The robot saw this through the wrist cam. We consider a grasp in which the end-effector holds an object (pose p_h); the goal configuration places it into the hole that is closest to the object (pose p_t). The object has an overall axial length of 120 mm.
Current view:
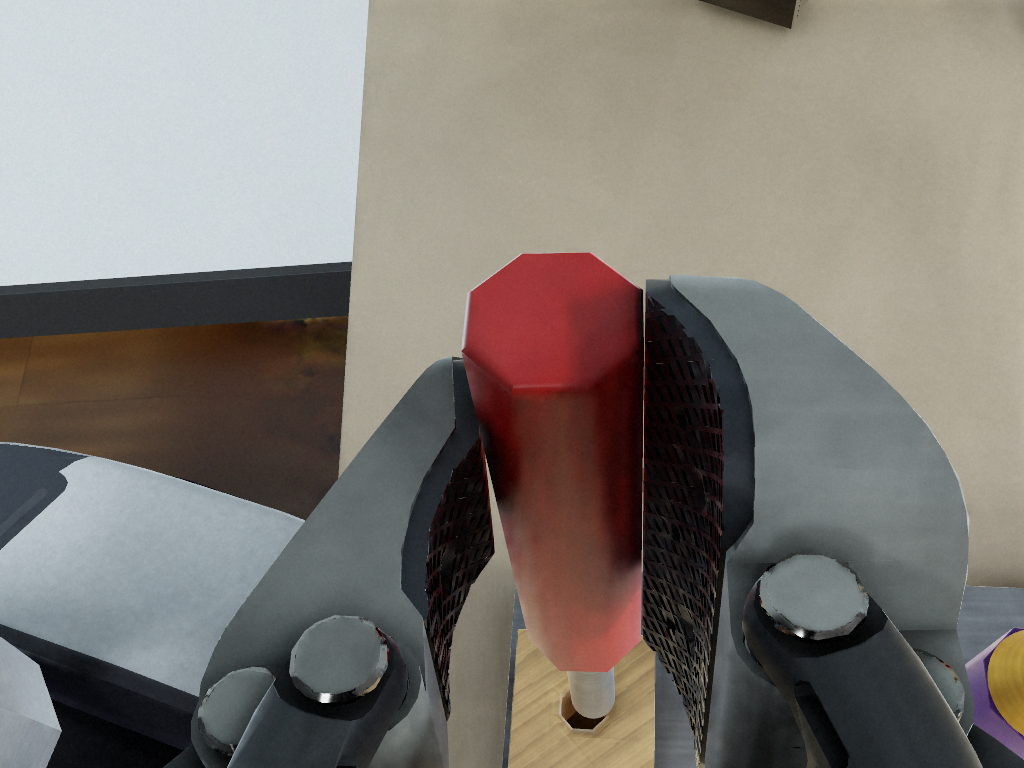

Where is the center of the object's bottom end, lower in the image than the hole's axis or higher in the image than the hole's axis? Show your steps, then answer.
Lower end at (593, 697), hole at (583, 702)
Gap along the axis ≈ 17.8 mm
Pushed straight in, it lands at (595, 714)
Its miss has a component of 11.7 px toward the bottom of the picture
Scale that way ≈ 4.9 px/mm
Offset = 11.7 / 4.9 = 2.4 mm
Final answer: Lower
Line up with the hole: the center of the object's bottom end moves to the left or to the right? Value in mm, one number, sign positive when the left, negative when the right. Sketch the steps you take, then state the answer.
Lower end at (593, 697), hole at (583, 702)
Gap along the axis ≈ 17.8 mm
Pushed straight in, it lands at (595, 714)
Its miss has a component of 11.4 px to the right
Scale that way ≈ 4.76 px/mm
Offset = 11.4 / 4.76 = 2.4 mm
Final answer: 2.4
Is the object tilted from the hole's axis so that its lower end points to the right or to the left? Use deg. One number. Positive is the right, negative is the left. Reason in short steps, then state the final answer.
Lower end at (593, 697)
50 mm back along its center line: (582, 594)
If it were straight, that would be at (586, 632)
The difference has a component of 2.8 px to the left
At about 6.53 px/mm, that's 2.8 / 6.53 = 0.4 mm
Its top leans asin(0.4 / 50) = 0° that way
Final answer: 0
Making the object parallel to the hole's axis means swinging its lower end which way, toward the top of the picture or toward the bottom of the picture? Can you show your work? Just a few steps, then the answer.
Lower end at (593, 697)
50 mm back along its center line: (582, 594)
If it were straight, that would be at (586, 632)
The difference has a component of 37.8 px toward the top of the picture
At about 6.44 px/mm, that's 37.8 / 6.44 = 5.9 mm
Its top leans asin(5.9 / 50) = 7° that way, so its lower end points toward the bottom of the picture
Final answer: Up
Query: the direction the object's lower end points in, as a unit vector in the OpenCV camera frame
[0.10, 0.57, 0.82]
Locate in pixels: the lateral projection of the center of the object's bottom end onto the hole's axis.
(580, 685)
